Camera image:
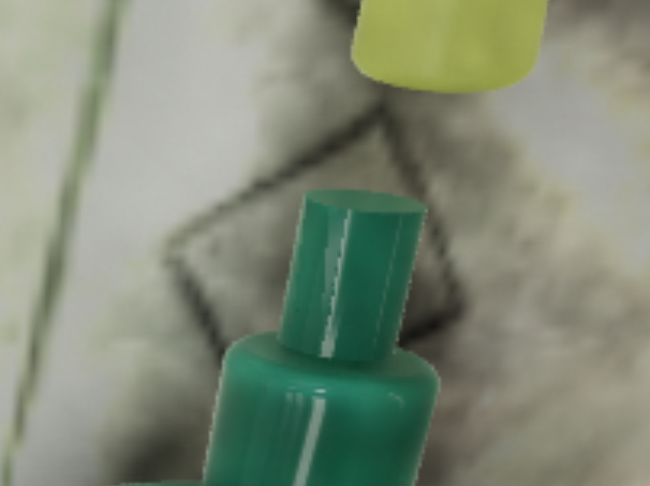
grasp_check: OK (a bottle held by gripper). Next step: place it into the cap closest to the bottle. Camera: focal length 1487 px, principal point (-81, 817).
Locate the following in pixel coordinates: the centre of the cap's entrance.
(439, 70)
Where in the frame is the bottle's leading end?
(365, 200)
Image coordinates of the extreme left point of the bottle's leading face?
(303, 193)
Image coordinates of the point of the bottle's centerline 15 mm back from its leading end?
(322, 409)
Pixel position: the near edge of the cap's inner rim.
(436, 90)
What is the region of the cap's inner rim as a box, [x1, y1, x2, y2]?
[365, 51, 515, 91]
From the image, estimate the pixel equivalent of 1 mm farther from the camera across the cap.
4.0
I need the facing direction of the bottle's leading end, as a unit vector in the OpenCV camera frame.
[0.06, -0.84, -0.54]
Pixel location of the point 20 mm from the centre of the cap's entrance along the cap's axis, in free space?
(379, 357)
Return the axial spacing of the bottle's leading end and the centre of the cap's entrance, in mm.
9 mm
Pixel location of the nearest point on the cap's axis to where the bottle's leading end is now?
(411, 205)
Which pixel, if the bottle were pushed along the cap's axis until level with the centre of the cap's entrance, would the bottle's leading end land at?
(390, 66)
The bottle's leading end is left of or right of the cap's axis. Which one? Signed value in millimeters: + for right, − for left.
-3
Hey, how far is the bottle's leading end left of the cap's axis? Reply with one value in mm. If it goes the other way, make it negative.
3
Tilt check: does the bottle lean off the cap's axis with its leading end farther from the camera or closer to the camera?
farther
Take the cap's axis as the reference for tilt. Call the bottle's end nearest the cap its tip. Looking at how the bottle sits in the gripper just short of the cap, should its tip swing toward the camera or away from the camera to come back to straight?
Its tip should swing 9° toward the camera.
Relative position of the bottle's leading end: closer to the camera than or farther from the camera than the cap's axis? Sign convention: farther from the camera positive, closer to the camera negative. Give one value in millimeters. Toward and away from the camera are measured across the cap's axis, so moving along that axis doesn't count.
0
